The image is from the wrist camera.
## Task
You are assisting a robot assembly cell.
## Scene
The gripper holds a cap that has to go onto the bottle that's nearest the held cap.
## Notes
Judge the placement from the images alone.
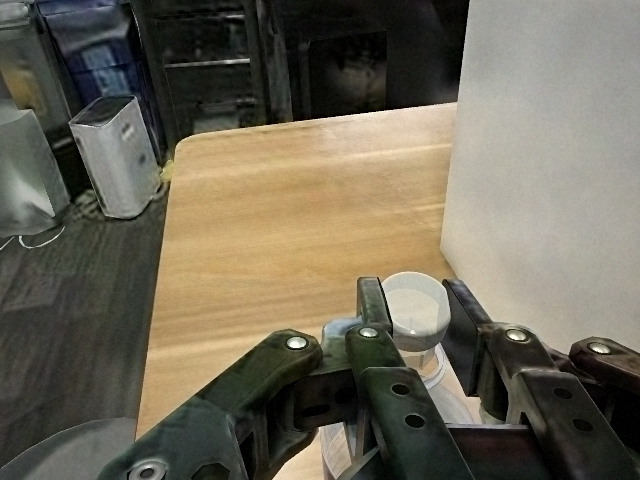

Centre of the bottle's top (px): (406, 335)
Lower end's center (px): (409, 318)
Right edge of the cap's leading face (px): (446, 325)
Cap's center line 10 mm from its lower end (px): (414, 302)
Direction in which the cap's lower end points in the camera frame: [-0.02, 0.66, 0.75]
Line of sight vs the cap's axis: 33.9 deg
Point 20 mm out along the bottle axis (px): (410, 293)
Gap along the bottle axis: 8.0 mm
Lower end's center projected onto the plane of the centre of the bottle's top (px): (408, 334)
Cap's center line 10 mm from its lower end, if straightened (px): (411, 297)
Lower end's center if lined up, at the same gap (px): (408, 319)
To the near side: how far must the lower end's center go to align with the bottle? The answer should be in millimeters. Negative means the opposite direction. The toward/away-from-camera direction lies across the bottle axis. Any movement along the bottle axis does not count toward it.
0.3
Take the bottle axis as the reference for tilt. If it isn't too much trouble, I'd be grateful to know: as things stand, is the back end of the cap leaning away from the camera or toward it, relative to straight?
Toward
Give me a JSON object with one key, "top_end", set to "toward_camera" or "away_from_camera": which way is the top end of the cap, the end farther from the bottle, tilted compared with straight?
{"top_end": "toward_camera"}
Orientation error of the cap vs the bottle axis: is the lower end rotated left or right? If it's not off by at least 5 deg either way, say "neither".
Left
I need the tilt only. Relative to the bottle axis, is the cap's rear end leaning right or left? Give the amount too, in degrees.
6.2 deg right
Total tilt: 13.2 deg
